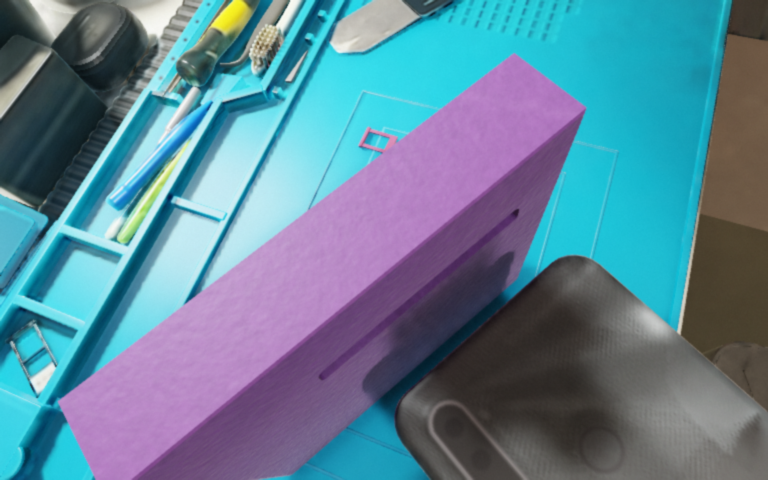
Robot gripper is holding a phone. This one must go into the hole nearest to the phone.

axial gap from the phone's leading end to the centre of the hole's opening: 17.4 mm
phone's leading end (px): (480, 326)
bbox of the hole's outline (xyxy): [315, 205, 520, 381]
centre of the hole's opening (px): (423, 291)
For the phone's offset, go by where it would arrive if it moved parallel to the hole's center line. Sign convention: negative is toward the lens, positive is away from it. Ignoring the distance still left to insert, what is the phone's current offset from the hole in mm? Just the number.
6.0
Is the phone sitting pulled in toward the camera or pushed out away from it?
Pushed out away from the camera, 6.0 mm.
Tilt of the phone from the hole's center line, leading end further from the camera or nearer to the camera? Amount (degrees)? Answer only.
0°
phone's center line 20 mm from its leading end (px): (532, 380)
